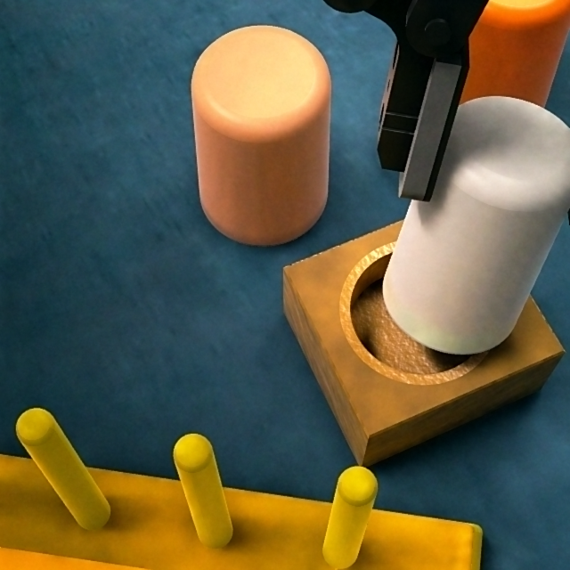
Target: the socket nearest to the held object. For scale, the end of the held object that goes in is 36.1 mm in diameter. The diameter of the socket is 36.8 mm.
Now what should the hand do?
Swing the held object's rear end 2° to the left and 13° nearer to the camera, pivoting on its lower end. Move the held object 6.7 mm to the left and 3.8 mm nearer to the camera. Then slide it straight in.
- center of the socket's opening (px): [419, 309]
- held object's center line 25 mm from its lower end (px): [474, 235]
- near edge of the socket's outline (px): [399, 371]
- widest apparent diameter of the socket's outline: 140 px
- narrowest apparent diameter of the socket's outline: 125 px
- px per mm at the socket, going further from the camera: 3.4
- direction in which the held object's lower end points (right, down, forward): [-0.11, 0.61, 0.78]
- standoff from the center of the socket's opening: 4.2 mm
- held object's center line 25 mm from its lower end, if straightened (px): [465, 253]
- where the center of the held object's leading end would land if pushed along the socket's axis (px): [447, 304]
